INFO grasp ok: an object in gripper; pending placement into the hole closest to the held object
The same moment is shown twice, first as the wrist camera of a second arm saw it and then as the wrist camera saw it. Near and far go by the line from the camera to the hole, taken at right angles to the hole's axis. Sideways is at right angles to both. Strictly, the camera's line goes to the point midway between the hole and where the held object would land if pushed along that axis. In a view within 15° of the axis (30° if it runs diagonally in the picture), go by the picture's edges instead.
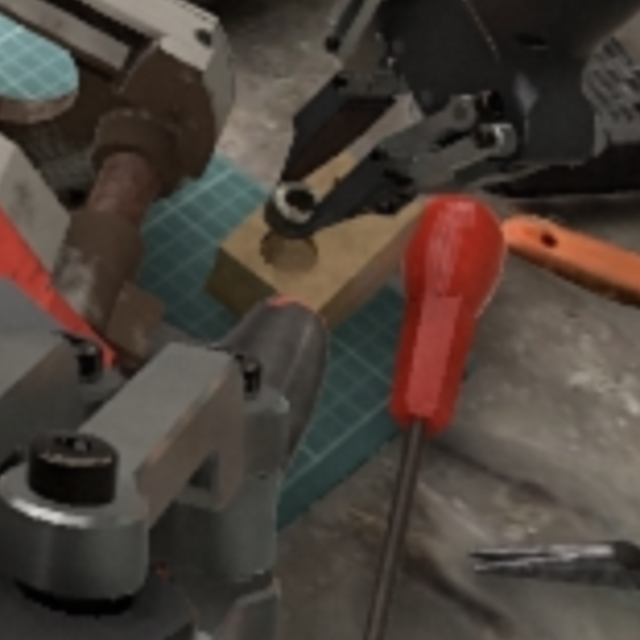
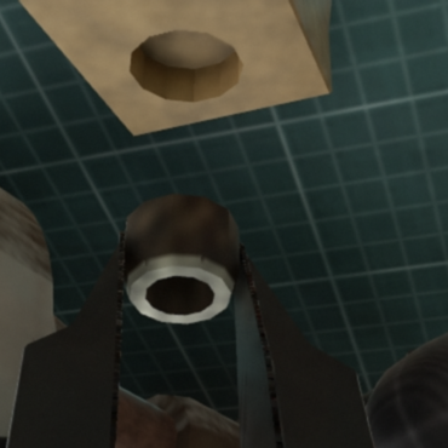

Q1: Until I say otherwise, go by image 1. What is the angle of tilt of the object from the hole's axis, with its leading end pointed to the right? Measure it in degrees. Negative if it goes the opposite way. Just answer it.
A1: -9.5
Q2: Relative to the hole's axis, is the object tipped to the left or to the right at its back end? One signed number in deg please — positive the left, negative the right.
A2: -9.5
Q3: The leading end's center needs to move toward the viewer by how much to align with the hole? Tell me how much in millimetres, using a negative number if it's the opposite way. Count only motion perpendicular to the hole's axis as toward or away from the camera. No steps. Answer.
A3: -2
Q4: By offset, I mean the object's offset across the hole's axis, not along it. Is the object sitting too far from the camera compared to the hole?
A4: No
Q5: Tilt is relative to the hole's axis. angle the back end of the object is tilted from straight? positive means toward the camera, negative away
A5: -7.3°
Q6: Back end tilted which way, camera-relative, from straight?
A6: Away from the camera.
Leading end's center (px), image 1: [289, 217]
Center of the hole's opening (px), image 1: [289, 249]
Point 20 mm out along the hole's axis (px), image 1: [294, 227]
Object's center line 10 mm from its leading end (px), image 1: [297, 204]
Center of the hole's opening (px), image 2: [186, 68]
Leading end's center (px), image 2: [181, 231]
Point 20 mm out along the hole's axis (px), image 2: [183, 164]
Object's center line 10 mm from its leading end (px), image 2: [180, 280]
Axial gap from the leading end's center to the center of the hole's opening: 31 mm
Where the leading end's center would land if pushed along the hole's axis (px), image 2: [186, 78]
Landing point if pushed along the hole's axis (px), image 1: [281, 252]
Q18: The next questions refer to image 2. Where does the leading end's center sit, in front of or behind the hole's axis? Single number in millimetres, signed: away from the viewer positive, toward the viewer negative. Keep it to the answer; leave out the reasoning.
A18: 3
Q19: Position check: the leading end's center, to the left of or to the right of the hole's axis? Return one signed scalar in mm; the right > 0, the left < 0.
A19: 0
